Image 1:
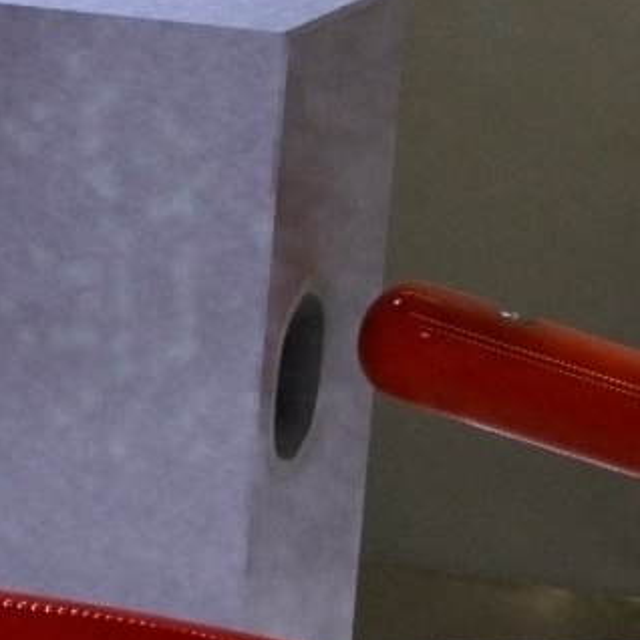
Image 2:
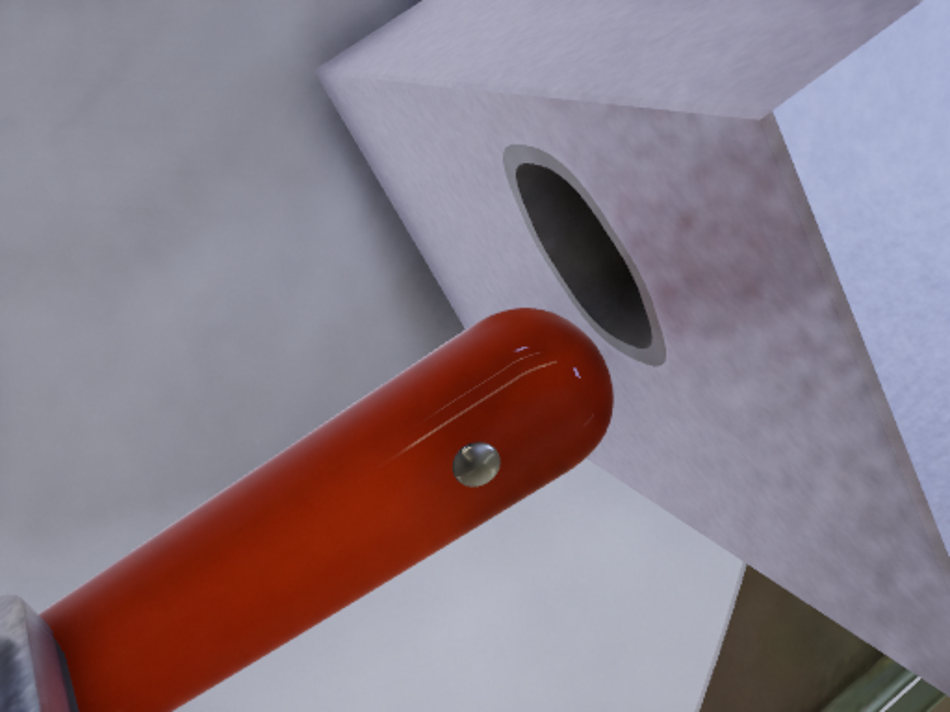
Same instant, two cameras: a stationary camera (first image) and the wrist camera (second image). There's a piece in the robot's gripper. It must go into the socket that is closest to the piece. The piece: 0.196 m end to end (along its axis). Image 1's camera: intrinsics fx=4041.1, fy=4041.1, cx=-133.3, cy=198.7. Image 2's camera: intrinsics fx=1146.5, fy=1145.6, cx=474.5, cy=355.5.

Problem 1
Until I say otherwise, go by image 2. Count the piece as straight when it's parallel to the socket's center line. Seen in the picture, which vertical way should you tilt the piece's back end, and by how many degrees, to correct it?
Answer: Down, 5°
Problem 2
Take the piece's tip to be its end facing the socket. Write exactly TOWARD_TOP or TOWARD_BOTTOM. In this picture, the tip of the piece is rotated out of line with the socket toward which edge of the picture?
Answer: TOWARD_BOTTOM
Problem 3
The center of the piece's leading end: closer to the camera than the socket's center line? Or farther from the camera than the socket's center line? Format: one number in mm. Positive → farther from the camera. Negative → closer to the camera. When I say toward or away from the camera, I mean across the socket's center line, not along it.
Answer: -2.1
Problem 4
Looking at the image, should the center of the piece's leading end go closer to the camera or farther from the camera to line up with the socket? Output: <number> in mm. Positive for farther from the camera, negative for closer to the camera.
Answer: 2.1
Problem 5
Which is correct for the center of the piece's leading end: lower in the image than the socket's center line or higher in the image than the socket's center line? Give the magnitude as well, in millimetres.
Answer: 8.7 mm lower
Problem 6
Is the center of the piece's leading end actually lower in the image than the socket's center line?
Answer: Yes
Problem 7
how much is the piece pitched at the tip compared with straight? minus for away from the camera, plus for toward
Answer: +11°
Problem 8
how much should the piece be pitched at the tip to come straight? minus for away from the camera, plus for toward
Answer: -11°
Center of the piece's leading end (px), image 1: [362, 322]
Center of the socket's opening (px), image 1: [299, 377]
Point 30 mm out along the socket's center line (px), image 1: [561, 411]
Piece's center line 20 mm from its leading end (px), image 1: [528, 379]
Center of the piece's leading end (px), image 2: [598, 350]
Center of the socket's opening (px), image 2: [582, 257]
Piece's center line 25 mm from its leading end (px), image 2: [392, 478]
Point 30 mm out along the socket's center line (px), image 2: [352, 425]
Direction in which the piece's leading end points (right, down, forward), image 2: [0.85, -0.53, 0.01]
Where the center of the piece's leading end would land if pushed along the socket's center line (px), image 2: [637, 320]
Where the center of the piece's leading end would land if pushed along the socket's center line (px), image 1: [316, 317]
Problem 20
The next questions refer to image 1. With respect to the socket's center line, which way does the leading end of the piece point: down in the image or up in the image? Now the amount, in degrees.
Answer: 11 degrees up
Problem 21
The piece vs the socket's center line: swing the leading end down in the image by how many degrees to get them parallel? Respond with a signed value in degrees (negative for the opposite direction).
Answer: 11
